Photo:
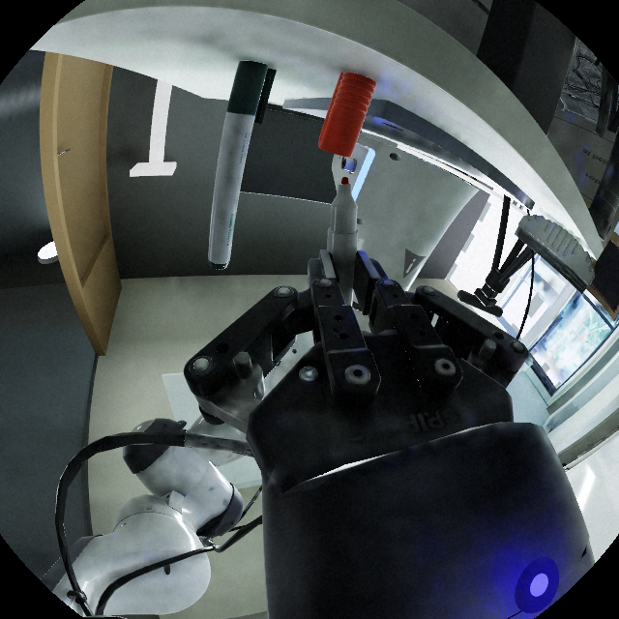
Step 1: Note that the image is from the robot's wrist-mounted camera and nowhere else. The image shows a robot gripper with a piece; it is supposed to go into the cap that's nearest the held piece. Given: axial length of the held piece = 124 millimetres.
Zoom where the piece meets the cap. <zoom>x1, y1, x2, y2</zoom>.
<zoom>300, 140, 410, 250</zoom>
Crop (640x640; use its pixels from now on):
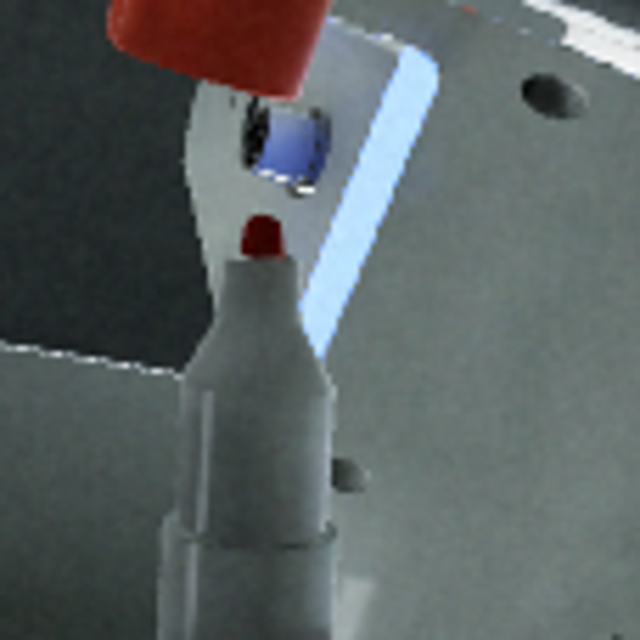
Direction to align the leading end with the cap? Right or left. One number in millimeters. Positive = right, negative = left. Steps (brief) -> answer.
Leading end at [263, 214], cap at [204, 70]
Gap along the axis ≈ 11.7 mm
Pushed straight in, it lands at [301, 97]
Its miss has a component of 100.6 px right
Scale that way ≈ 11.49 px/mm
Offset = 100.6 / 11.49 = 8.8 mm
Answer: -8.8
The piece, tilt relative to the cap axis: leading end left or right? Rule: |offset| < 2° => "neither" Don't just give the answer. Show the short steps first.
Leading end at [263, 214]
30 mm back along its center line: [250, 524]
If it were straight, that would be at [170, 500]
The difference has a component of 81.5 px right
At about 10.27 px/mm, that's 81.5 / 10.27 = 7.9 mm
Its back end leans asin(7.9 / 30) = 15° that way, so its leading end points left
Answer: left
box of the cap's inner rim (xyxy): [123, 46, 286, 96]
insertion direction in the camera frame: [0.25, -0.73, -0.63]
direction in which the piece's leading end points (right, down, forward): [0.00, -0.84, -0.55]
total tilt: 16°
